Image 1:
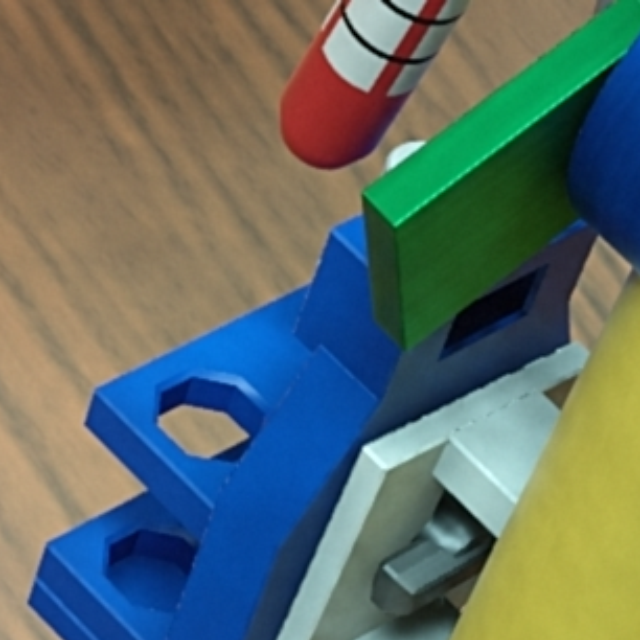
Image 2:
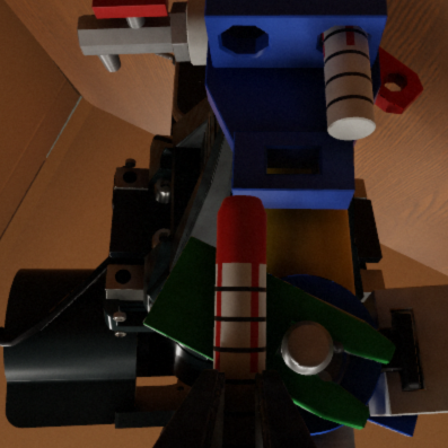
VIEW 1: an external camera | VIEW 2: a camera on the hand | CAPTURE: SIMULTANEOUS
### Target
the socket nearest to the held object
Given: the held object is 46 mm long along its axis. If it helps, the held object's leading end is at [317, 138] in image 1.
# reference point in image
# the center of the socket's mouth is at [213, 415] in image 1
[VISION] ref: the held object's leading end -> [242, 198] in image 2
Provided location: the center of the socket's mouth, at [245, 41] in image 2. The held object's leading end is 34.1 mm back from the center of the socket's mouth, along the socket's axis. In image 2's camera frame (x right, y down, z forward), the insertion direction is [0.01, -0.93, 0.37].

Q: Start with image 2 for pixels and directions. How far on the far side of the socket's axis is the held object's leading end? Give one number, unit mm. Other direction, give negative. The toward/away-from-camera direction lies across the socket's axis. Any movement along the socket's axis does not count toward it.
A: +0.1
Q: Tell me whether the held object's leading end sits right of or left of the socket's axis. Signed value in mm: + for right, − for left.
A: 0.0
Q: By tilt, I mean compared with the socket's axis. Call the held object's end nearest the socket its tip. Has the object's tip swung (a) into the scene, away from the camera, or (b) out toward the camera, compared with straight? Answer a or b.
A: b
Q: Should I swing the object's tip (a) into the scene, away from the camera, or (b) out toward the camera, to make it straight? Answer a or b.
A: a
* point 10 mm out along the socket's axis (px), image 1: [242, 337]
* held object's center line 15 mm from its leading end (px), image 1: [387, 27]
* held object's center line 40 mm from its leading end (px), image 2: [238, 431]
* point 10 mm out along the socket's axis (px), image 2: [244, 84]
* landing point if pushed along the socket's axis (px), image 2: [245, 42]
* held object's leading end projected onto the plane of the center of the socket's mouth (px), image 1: [214, 415]
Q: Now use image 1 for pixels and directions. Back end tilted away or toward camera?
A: toward
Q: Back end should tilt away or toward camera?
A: away
